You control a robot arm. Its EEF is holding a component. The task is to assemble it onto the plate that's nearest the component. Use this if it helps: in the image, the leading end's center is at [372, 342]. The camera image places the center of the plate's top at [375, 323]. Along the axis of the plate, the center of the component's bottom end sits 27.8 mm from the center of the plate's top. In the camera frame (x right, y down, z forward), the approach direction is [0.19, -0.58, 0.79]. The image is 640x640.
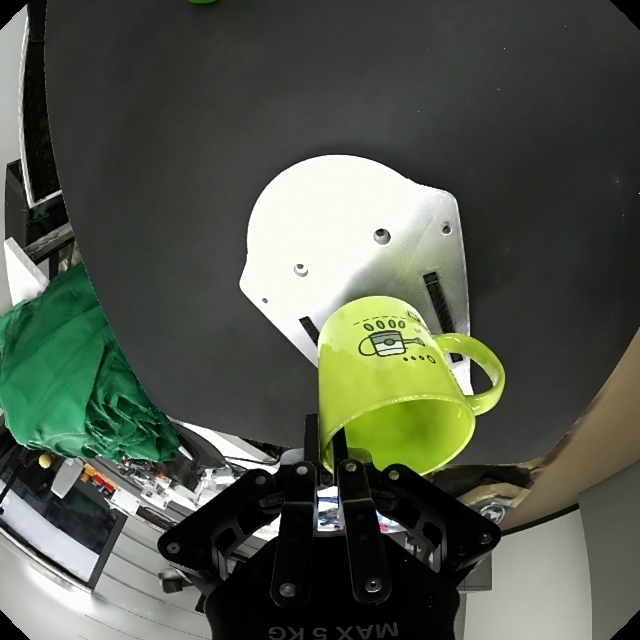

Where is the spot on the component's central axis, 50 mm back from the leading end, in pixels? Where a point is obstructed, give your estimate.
[385, 389]

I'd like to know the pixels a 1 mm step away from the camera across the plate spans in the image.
1.0

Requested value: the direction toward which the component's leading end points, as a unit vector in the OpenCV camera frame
[-0.03, -0.53, 0.85]

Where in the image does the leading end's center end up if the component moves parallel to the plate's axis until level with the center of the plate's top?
[374, 321]

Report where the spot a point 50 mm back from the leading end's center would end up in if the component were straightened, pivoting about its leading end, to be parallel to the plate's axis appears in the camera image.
[367, 392]

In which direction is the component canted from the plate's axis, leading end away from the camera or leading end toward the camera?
Away

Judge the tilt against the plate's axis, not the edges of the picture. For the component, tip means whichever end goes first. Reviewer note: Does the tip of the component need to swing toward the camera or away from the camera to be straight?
The tip needs to swing 4° toward the camera.

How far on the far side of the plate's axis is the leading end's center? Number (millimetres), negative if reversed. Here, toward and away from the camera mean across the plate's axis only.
-1.5
